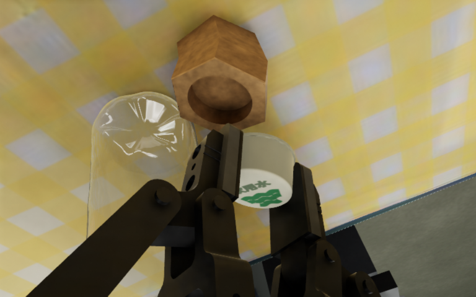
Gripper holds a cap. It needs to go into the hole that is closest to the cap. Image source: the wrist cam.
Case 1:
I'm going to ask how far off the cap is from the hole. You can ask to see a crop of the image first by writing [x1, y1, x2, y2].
[150, 7, 440, 297]
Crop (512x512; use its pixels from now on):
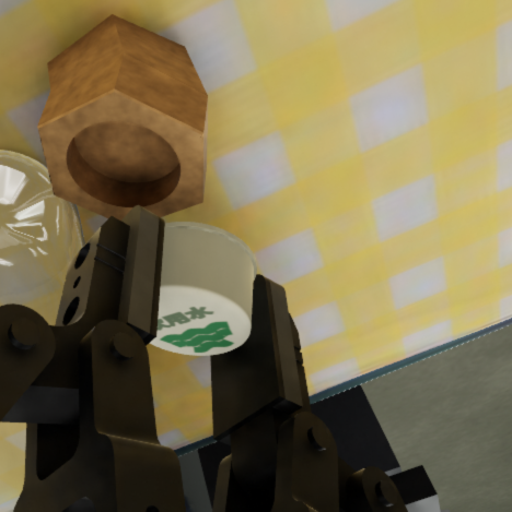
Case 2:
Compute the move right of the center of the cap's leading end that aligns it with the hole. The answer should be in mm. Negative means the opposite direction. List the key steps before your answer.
Leading end at [193, 261], hole at [123, 167]
Gap along the axis ≈ 31.1 mm
Pushed straight in, it lands at [202, 175]
Its miss has a component of 79.9 px right
Scale that way ≈ 3.57 px/mm
Offset = 79.9 / 3.57 = 22.4 mm
Answer: -22.4
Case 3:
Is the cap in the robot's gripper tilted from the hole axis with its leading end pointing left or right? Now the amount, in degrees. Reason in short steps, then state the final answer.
Leading end at [193, 261]
10 mm back along its center line: [188, 295]
If it were straight, that would be at [189, 293]
The difference has a component of 1.5 px left
At about 4.19 px/mm, that's 1.5 / 4.19 = 0.4 mm
Its tail end leans asin(0.4 / 10) = 2° that way, so its leading end points right
Answer: right, 2°
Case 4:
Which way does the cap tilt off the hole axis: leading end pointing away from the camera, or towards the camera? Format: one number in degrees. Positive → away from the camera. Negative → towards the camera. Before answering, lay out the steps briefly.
If it were straight, the cap would be seen about 51° from end-on
It's seen about 55° from end-on
Its tail end leans 55 - 51 = 4° away from the camera, so its leading end points towards the camera
Answer: -4
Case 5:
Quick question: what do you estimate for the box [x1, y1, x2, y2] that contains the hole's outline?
[66, 121, 180, 207]
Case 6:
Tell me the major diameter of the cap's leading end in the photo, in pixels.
127 px
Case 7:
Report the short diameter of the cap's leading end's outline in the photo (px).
73 px
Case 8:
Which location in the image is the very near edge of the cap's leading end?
[203, 223]
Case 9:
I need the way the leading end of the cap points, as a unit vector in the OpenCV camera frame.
[0.16, -0.80, 0.58]
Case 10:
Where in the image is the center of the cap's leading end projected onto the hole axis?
[104, 251]
